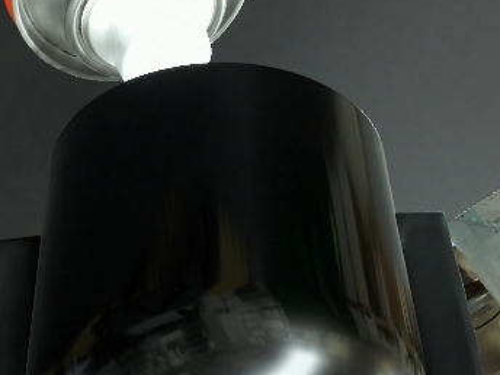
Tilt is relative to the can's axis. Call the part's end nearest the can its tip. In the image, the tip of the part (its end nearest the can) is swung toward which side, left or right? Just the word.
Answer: right
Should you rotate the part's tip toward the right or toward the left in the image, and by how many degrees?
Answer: Toward the left, 16°
